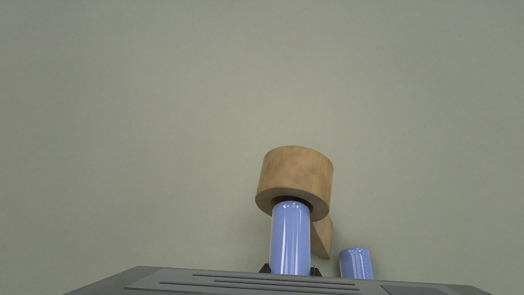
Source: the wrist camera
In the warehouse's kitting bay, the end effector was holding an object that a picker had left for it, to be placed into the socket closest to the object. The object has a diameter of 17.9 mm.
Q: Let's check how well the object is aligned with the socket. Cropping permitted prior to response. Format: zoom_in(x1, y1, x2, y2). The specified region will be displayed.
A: zoom_in(220, 150, 360, 290)
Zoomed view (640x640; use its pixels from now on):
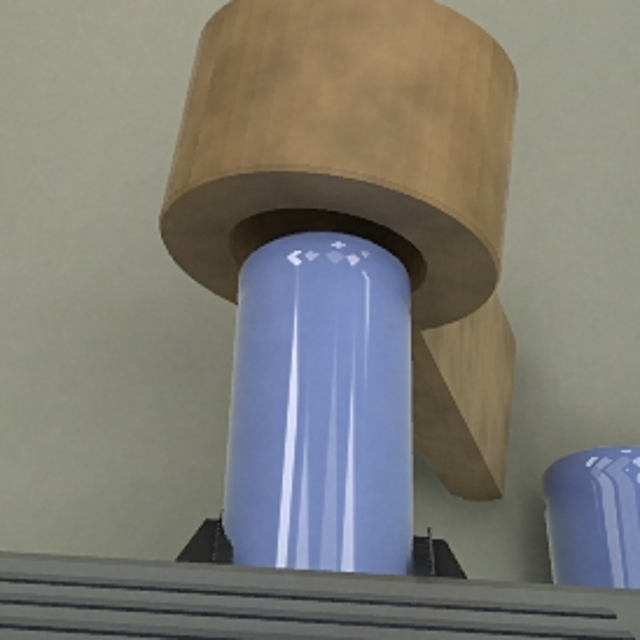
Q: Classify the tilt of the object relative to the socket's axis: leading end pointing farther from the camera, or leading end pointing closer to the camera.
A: Farther
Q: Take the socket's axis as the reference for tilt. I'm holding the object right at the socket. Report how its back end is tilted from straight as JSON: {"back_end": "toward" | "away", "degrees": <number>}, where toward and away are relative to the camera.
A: {"back_end": "toward", "degrees": 8}
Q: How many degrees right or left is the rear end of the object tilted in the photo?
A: 6° right.
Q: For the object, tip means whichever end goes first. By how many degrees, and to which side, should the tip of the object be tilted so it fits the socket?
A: 6° to the right
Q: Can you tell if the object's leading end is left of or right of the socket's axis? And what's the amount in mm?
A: 0 mm
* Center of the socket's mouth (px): [326, 258]
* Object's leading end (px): [324, 275]
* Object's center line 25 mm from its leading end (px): [318, 496]
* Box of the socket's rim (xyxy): [228, 208, 426, 304]
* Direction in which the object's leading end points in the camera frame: [0.08, -0.73, 0.67]
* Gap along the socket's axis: 3 mm
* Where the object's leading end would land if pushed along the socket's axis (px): [328, 250]
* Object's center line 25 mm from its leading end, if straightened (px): [288, 506]
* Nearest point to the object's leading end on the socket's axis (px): [322, 282]
